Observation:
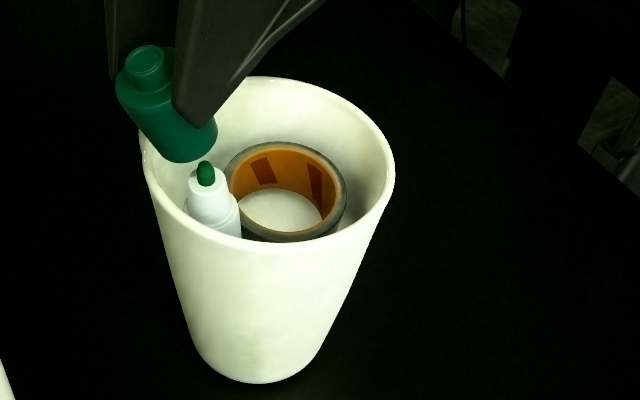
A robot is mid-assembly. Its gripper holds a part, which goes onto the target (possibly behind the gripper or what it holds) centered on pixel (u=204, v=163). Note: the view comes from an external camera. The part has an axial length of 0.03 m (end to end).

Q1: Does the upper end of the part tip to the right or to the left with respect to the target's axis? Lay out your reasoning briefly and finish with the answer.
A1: Lower end at (187, 137)
20 mm back along its center line: (159, 89)
If it were straight, that would be at (184, 76)
The difference has a component of 25.3 px to the left
At about 4.23 px/mm, that's 25.3 / 4.23 = 6.0 mm
Its upper end leans asin(6.0 / 20) = 17° that way, so its lower end points to the right
So: Left

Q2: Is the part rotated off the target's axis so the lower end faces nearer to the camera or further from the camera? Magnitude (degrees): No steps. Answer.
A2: 11 deg further
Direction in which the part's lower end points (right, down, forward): [0.16, 0.49, 0.86]
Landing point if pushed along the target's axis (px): (189, 165)
